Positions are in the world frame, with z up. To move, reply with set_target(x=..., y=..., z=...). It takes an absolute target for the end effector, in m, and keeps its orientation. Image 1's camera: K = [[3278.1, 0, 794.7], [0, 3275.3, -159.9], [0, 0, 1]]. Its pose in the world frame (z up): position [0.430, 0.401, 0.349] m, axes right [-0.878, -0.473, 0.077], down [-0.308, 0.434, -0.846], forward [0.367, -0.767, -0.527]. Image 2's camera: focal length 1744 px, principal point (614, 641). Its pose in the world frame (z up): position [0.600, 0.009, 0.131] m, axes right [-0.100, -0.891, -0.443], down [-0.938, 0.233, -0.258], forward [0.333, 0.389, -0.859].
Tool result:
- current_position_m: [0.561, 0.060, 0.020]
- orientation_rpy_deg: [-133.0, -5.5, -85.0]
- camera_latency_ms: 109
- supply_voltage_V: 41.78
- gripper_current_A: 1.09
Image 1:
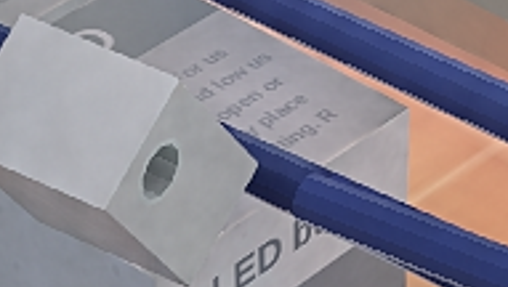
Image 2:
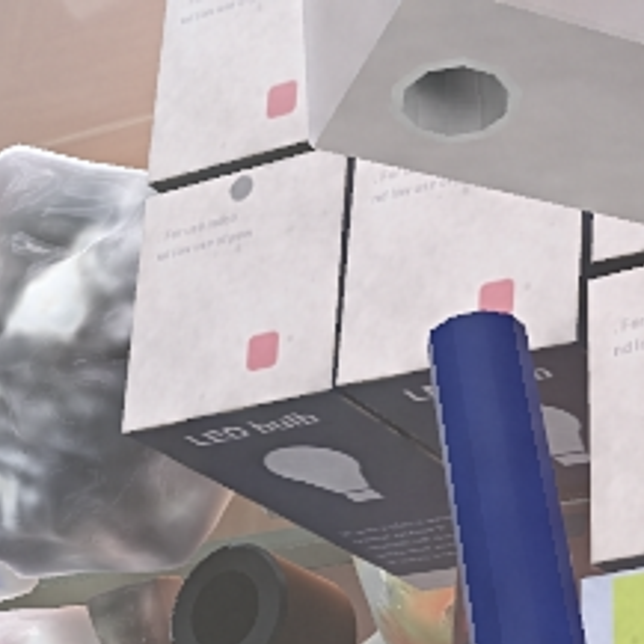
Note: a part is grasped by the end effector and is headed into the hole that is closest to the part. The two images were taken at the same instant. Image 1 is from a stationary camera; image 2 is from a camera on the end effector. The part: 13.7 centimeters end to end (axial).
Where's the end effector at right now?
[0.561, 0.060, 0.020]
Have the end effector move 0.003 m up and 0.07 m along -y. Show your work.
Now at [0.561, 0.060, 0.020]
Move by [0.000, -0.070, 0.003]
x: 0.561 + 0.000 = 0.561
y: 0.060 - 0.070 = -0.010
z: 0.020 + 0.003 = 0.023
Answer: set_target(x=0.561, y=-0.010, z=0.023)
